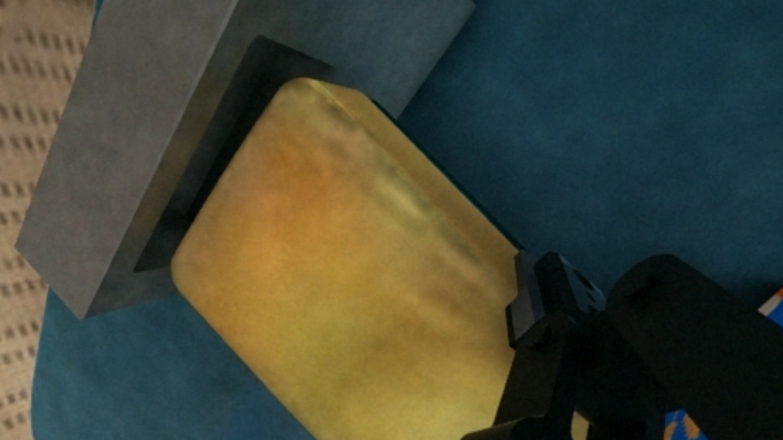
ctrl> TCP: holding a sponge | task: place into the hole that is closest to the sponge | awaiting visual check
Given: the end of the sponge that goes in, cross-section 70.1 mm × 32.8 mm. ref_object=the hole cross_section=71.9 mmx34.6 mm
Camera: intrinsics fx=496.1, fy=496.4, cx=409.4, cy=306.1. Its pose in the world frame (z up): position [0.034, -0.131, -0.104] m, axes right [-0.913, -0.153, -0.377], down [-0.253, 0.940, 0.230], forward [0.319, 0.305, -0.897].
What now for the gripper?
Swing the sponge's back end 4.5° closer to the camera, pivoting on its leading end. Move the sponge 3.0 mm left and 1.9 mm closer to the camera. Then guide it straight in.
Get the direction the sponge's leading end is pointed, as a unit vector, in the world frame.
[0.83, -0.56, 0.06]
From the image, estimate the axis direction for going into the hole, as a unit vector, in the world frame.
[0.86, -0.52, 0.00]
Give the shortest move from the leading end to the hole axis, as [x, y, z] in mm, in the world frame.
[0.9, 1.5, 3.1]
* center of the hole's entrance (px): (235, 170)
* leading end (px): (256, 176)
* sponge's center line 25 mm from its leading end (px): (319, 242)
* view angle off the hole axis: 59.5°
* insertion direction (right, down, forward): [-0.70, -0.70, 0.12]
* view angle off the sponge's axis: 65.9°
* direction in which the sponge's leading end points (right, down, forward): [-0.69, -0.72, 0.04]
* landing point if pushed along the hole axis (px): (245, 165)
